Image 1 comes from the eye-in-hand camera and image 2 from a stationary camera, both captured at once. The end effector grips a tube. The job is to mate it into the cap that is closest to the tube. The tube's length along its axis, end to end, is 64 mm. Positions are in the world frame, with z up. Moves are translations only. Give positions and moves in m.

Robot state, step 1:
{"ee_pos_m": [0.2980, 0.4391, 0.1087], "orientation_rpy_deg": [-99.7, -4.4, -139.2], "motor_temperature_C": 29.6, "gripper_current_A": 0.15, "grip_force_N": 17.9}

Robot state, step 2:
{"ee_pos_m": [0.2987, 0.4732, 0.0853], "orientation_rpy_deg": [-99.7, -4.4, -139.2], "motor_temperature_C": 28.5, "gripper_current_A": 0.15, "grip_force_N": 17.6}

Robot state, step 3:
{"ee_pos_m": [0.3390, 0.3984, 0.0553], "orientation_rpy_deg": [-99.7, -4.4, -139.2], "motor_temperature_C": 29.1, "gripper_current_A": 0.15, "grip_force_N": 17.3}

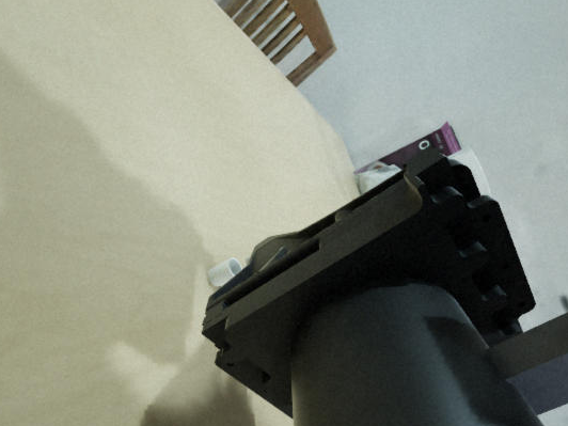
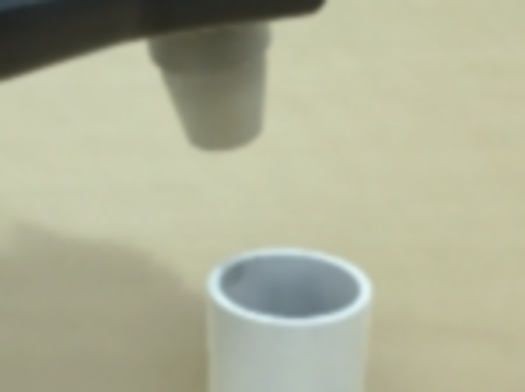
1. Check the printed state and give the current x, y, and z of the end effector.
[0.3390, 0.3984, 0.0553]

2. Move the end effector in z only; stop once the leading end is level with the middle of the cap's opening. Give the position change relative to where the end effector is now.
[0.0000, 0.0000, -0.0155]

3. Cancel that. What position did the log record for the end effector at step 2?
[0.2987, 0.4732, 0.0853]

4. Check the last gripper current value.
0.15 A
